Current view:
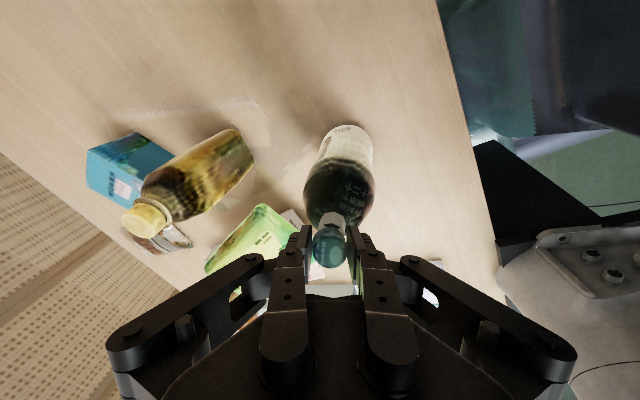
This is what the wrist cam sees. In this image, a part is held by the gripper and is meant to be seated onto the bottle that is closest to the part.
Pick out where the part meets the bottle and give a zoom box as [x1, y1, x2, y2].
[290, 190, 390, 290]
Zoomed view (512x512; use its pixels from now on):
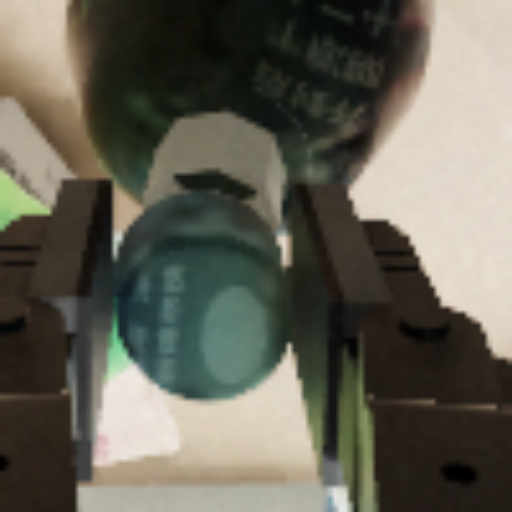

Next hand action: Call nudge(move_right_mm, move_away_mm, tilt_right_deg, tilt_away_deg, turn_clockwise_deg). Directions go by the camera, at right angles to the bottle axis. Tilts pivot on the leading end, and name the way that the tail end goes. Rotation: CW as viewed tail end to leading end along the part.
nudge(-0.1, -1.7, -6, 22, 0)
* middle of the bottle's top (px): [210, 213]
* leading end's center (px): [200, 271]
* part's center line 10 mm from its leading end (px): [203, 304]
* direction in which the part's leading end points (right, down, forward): [0.00, -0.24, 0.97]
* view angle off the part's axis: 24.9°
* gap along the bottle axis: 10 mm
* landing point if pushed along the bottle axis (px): [209, 222]
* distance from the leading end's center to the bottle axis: 2 mm
